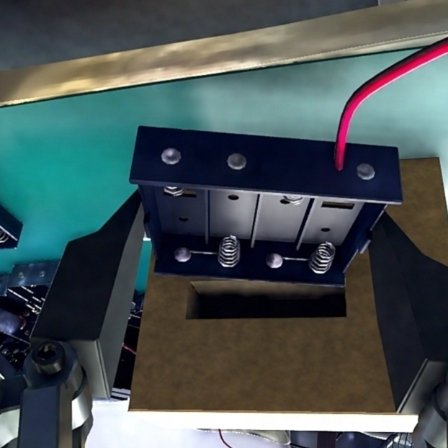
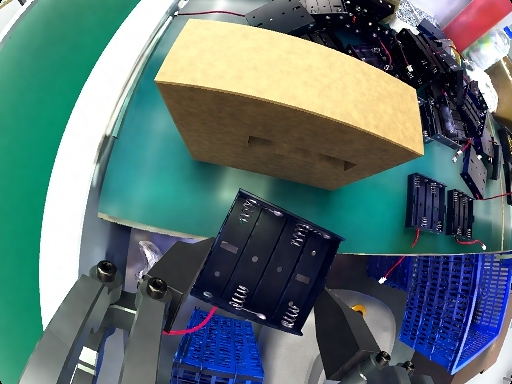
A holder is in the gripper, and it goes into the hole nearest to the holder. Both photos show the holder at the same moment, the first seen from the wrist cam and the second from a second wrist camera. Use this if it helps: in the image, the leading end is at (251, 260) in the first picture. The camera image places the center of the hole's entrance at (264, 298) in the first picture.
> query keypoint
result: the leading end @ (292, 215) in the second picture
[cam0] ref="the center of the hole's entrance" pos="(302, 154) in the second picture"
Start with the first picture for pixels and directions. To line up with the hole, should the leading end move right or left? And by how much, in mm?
left, 0.4 mm
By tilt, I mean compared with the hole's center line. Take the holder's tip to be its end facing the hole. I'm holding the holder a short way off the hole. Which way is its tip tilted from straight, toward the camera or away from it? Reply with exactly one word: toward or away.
away
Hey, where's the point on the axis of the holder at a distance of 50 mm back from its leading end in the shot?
(265, 181)
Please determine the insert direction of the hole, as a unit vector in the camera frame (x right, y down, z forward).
[0.16, 0.47, 0.87]
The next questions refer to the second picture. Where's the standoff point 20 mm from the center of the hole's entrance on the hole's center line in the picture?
(297, 188)
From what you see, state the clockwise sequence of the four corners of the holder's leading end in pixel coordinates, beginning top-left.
(240, 186), (346, 237), (333, 237), (238, 192)
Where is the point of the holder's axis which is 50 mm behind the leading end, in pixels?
(253, 300)
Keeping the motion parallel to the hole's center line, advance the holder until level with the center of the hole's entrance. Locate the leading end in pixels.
(302, 154)
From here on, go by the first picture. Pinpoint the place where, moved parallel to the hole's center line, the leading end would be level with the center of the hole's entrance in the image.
(265, 297)
